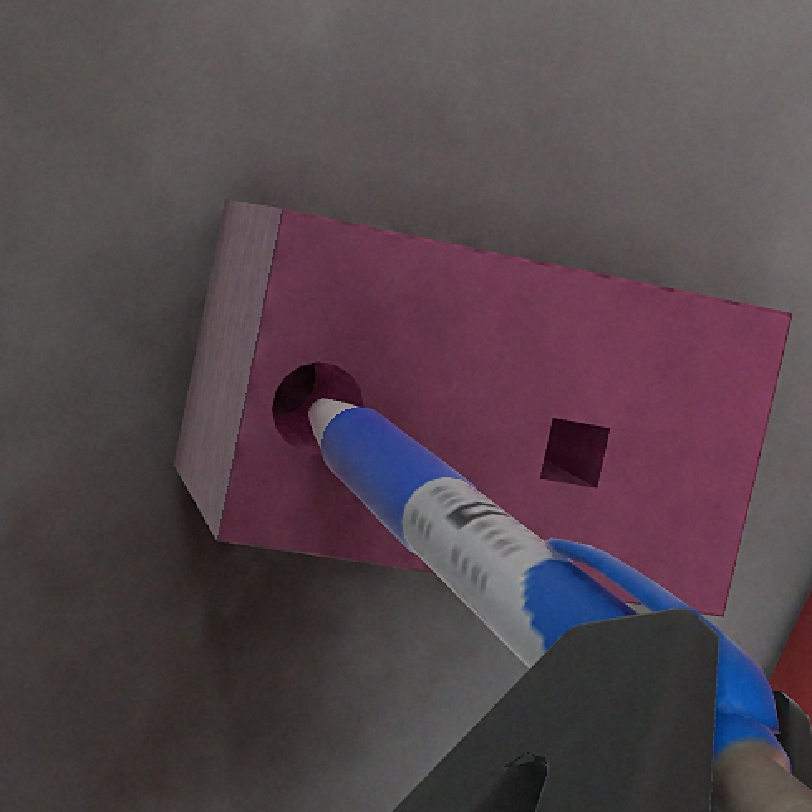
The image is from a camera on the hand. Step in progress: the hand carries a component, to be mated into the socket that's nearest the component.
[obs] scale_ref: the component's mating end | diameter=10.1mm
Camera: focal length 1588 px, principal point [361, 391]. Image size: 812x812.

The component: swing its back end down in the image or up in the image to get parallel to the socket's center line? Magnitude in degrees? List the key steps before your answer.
Leading end at [322, 412]
50 mm back along its center line: [418, 495]
If it were straight, that would be at [405, 477]
The difference has a component of 18.4 px down in the image
At about 8.35 px/mm, that's 18.4 / 8.35 = 2.2 mm
Its back end leans asin(2.2 / 50) = 3° that way, so its leading end points up in the image
Final answer: Up, 3°

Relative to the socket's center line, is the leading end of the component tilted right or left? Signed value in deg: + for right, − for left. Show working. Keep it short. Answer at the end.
Leading end at [322, 412]
50 mm back along its center line: [418, 495]
If it were straight, that would be at [405, 477]
The difference has a component of 13.5 px right
At about 8.25 px/mm, that's 13.5 / 8.25 = 1.6 mm
Its back end leans asin(1.6 / 50) = 2° that way, so its leading end points left
Final answer: -2
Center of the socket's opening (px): [318, 408]
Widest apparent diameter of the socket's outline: 94 px
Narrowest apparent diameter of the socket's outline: 89 px
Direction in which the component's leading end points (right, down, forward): [-0.25, -0.18, 0.95]

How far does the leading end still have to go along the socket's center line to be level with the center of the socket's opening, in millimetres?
Hard to tell when looking along the axis: about 0 to 14 mm. A look from the side would settle it.
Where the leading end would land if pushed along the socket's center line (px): [317, 409]
